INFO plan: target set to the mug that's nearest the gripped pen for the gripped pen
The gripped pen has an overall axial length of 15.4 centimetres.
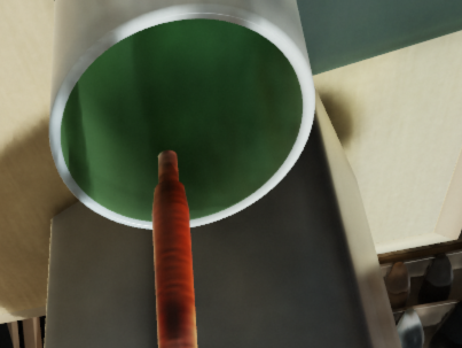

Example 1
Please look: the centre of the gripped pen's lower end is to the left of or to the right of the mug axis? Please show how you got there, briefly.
Leading end at [167, 156], mug at [178, 142]
Gap along the axis ≈ 1.2 mm
Pushed straight in, it lands at [167, 153]
Its miss has a component of 12.4 px to the left
Scale that way ≈ 3.07 px/mm
Offset = 12.4 / 3.07 = 4.0 mm
So: left
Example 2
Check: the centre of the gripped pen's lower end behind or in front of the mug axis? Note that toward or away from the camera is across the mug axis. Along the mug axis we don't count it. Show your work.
Leading end at [167, 156], mug at [178, 142]
Gap along the axis ≈ 1.2 mm
Pushed straight in, it lands at [167, 153]
Its miss has a component of 9.2 px away from the viewer
Scale that way ≈ 2.44 px/mm
Offset = 9.2 / 2.44 = 3.8 mm
So: behind
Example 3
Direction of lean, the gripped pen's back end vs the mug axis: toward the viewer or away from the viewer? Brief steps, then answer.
If it were straight, the gripped pen would be seen about 44° from end-on
It's seen about 52° from end-on
Its back end leans 52 - 44 = 8° away from the viewer, so its leading end points toward the viewer
So: away
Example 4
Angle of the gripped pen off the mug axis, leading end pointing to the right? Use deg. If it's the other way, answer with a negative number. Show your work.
Leading end at [167, 156]
50 mm back along its center line: [174, 294]
If it were straight, that would be at [175, 282]
The difference has a component of 2.6 px to the left
At about 3.27 px/mm, that's 2.6 / 3.27 = 0.8 mm
Its back end leans asin(0.8 / 50) = 1° that way, so its leading end points to the right
So: 1
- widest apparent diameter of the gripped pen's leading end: 19 px
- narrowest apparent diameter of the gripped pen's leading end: 13 px
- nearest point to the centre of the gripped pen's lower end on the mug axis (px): [179, 145]
